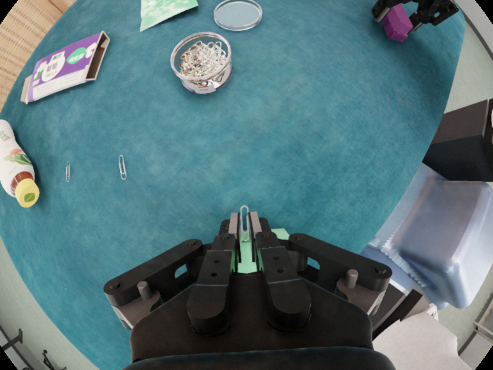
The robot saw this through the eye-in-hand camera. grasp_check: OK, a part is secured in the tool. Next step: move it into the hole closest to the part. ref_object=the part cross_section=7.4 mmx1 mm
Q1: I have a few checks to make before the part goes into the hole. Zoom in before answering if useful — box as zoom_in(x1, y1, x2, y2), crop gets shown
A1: zoom_in(200, 190, 300, 290)
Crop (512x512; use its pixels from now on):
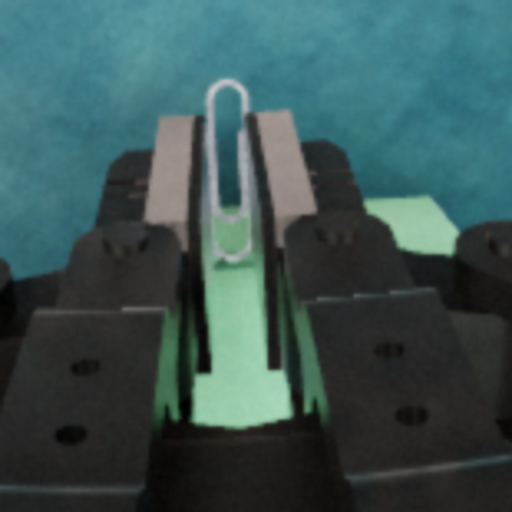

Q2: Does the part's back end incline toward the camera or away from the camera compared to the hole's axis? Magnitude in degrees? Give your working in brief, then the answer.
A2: If it were straight, the part would be seen about 73° from end-on
It's seen about 77° from end-on
Its back end leans 77 - 73 = 4° away from the camera, so its leading end points toward the camera
Answer: away, 4°

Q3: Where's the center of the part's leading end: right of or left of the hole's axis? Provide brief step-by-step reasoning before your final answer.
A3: Leading end at (233, 260), hole at (243, 256)
Gap along the axis ≈ 1.9 mm
Pushed straight in, it lands at (234, 272)
Its miss has a component of 10.5 px left
Scale that way ≈ 6.35 px/mm
Offset = 10.5 / 6.35 = 1.7 mm
Answer: left

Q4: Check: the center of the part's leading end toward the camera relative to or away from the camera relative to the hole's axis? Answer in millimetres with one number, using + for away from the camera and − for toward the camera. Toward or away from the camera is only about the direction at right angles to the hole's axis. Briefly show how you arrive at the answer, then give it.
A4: Leading end at (233, 260), hole at (243, 256)
Gap along the axis ≈ 1.9 mm
Pushed straight in, it lands at (234, 272)
Its miss has a component of 15.5 px toward the camera
Scale that way ≈ 1.83 px/mm
Offset = 15.5 / 1.83 = 8.5 mm
Answer: -8.5

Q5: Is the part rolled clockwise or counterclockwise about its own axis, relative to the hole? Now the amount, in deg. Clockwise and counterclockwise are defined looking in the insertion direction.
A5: Unclear from this view: somewhere between 17° clockwise and 15° counterclockwise. A closer look or another angle would help.

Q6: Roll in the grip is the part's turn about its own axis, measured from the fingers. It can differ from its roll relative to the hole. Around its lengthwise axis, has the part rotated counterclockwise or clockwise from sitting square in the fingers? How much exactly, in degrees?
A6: Hard to tell from this view: somewhere between 13° clockwise and 20° counterclockwise. I'd look again from closer, or from another side.
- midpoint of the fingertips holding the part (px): (229, 193)
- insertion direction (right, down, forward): [0.04, 1.00, 0.02]
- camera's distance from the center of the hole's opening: 17.0 cm
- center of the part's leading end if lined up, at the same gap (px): (243, 245)
